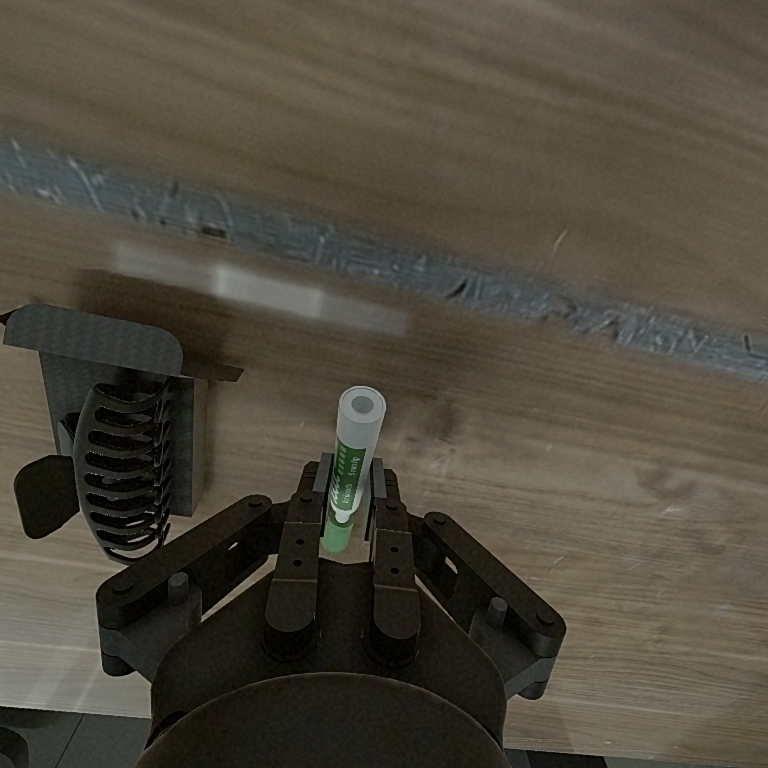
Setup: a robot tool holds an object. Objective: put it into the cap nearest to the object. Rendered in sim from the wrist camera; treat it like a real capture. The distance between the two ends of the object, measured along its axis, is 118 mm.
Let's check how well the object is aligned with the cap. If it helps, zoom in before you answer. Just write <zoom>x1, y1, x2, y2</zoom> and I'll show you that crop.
<zoom>290, 480, 390, 580</zoom>
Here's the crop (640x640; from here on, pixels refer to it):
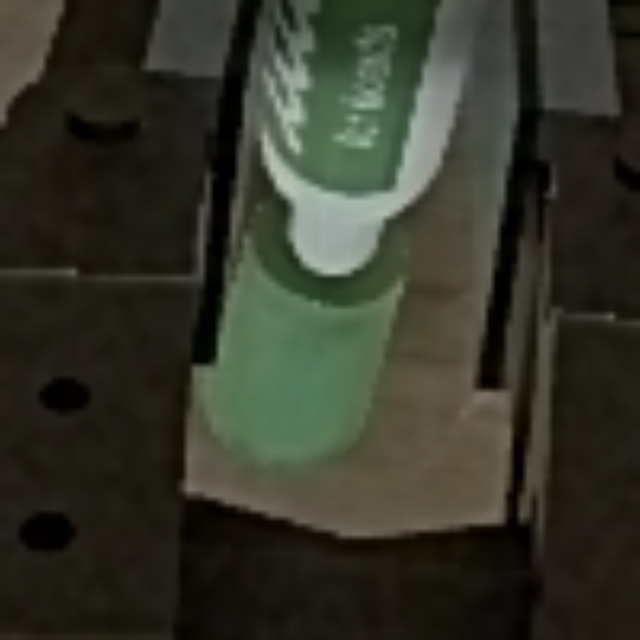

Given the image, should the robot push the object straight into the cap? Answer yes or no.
No. Tilt the object's tail end 2.5 deg right and 21.2 deg to the far side, pivoting on its leading end. Move the object 5.5 mm to the far side. Then guide it straight in.

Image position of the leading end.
[320, 266]

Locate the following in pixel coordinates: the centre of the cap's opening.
[330, 241]

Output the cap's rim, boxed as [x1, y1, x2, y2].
[282, 202, 378, 281]

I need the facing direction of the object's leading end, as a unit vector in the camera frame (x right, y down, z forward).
[-0.15, 0.64, 0.75]

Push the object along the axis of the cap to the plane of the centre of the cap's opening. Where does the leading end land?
[315, 282]
